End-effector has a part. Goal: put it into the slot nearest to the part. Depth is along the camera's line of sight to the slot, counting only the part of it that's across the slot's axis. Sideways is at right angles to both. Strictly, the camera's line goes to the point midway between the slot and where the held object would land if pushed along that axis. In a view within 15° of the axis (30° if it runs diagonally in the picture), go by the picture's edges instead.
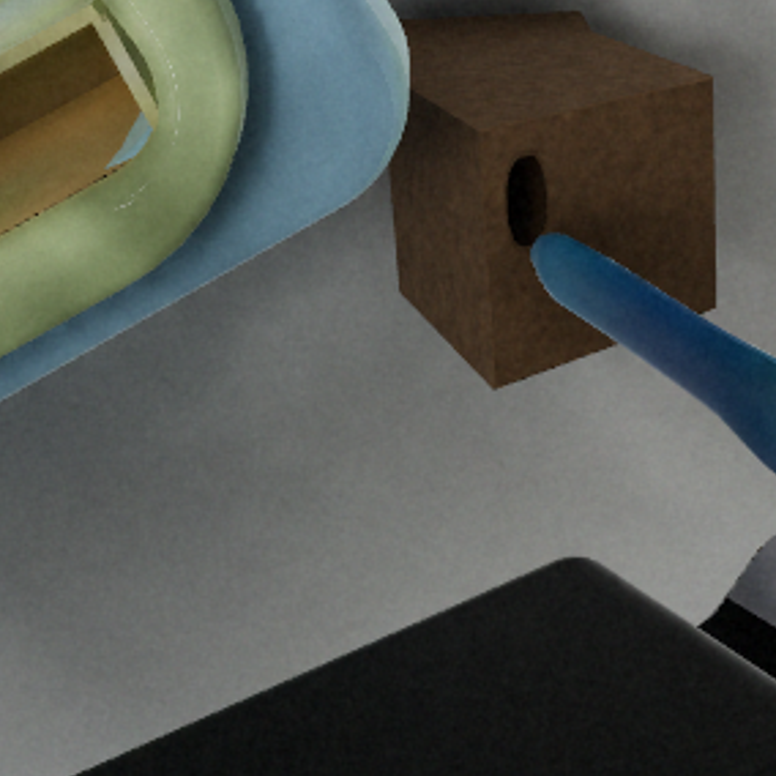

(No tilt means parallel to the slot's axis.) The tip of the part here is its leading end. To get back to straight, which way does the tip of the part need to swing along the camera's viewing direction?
Away from the camera

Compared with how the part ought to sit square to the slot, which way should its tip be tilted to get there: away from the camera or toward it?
Away from the camera

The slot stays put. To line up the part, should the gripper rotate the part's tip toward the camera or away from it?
Rotate the tip 3° away from the camera.

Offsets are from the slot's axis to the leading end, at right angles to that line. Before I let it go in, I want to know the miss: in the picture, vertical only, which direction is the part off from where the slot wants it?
Down

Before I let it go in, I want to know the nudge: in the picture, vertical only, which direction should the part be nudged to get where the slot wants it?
Up

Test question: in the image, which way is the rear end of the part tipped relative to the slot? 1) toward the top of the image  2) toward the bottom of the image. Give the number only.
1

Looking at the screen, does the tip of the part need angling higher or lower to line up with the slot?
Higher

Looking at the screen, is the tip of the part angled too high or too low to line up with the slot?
Too low
